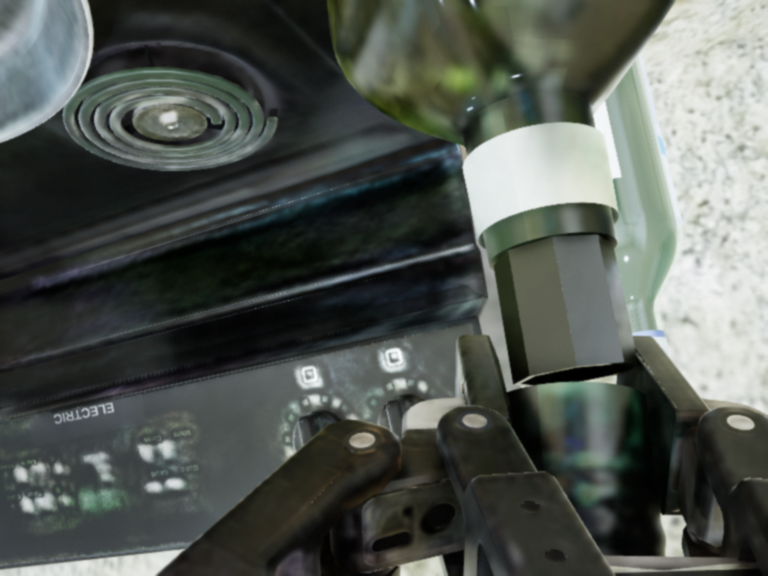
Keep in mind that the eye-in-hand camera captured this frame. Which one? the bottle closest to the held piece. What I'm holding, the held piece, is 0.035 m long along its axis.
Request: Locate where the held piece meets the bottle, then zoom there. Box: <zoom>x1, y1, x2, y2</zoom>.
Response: <zoom>440, 270, 720, 550</zoom>
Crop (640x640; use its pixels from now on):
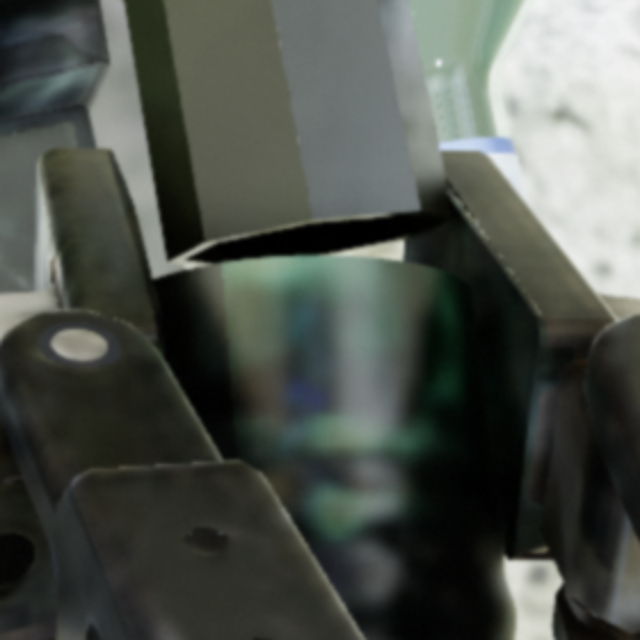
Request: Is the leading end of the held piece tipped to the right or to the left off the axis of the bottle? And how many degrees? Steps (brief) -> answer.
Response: Leading end at x=290, y=306
20 mm back along its center line: x=310, y=539
If it were straight, that would be at x=333, y=540
The difference has a component of 21.8 px to the left
At about 12.13 px/mm, that's 21.8 / 12.13 = 1.8 mm
Its tail end leans asin(1.8 / 20) = 5° that way, so its leading end points to the right
Answer: right, 5°
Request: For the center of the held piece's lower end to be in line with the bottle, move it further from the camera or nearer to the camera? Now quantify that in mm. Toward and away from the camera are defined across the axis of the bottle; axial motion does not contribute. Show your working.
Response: Leading end at x=290, y=306, bottle at x=308, y=241
Gap along the axis ≈ 5.7 mm
Pushed straight on, it lands at x=278, y=242
Its miss has a component of 3.2 px nearer to the camera
Scale that way ≈ 1.49 px/mm
Offset = 3.2 / 1.49 = 2.1 mm
Answer: further, 2.1 mm
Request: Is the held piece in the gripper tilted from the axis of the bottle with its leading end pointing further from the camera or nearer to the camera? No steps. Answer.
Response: further
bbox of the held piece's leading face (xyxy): [115, 254, 471, 348]
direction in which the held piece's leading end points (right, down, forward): [0.02, -0.91, 0.41]
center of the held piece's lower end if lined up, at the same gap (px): x=320, y=304
